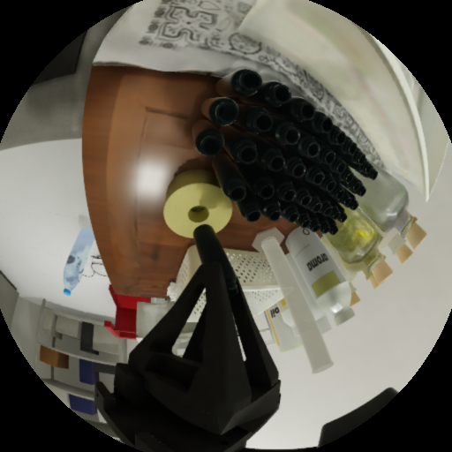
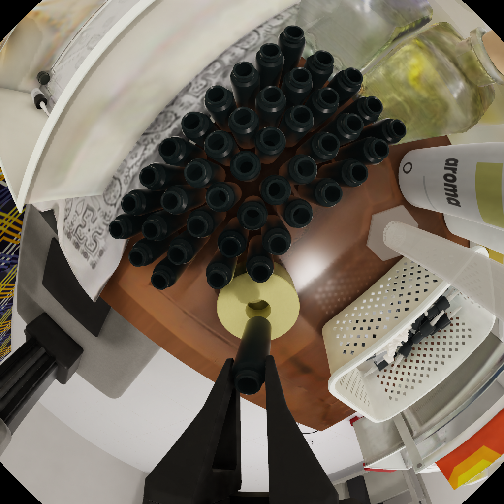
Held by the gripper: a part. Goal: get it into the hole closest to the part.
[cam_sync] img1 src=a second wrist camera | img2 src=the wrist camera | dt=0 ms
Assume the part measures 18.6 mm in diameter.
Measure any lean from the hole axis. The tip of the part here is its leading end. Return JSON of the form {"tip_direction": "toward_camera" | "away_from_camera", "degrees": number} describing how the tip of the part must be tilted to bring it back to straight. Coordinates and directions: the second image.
{"tip_direction": "toward_camera", "degrees": 10}
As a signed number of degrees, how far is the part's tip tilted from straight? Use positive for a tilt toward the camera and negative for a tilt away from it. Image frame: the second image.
-10°
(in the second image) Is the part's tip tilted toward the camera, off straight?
No.
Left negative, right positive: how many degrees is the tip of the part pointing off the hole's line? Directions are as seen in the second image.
5°
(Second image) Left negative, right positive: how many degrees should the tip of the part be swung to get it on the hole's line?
-5°
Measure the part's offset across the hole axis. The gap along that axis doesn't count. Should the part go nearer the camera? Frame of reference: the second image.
No
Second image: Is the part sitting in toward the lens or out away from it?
in
